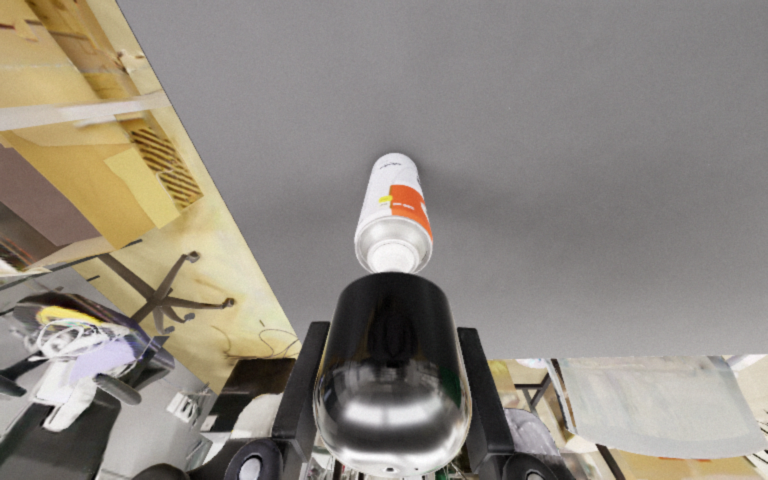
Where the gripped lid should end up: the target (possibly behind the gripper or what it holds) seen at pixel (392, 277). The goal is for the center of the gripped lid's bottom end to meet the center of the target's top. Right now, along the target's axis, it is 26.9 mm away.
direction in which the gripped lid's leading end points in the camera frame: [0.05, -0.57, 0.82]
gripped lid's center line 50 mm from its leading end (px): [390, 458]
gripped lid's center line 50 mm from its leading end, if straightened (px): [391, 458]
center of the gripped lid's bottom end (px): [392, 313]

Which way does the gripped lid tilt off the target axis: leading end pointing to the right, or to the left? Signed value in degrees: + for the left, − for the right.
0
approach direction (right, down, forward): [0.04, -0.57, 0.82]
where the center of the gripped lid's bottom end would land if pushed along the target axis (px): [393, 273]

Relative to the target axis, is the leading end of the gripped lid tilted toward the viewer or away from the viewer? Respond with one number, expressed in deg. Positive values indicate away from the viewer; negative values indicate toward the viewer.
0
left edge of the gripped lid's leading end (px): [336, 311]

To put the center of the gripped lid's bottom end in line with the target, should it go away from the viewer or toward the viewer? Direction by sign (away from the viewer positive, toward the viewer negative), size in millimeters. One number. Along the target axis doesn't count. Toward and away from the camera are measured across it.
3

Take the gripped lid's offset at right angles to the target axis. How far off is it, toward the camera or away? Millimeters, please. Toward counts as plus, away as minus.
+3 mm
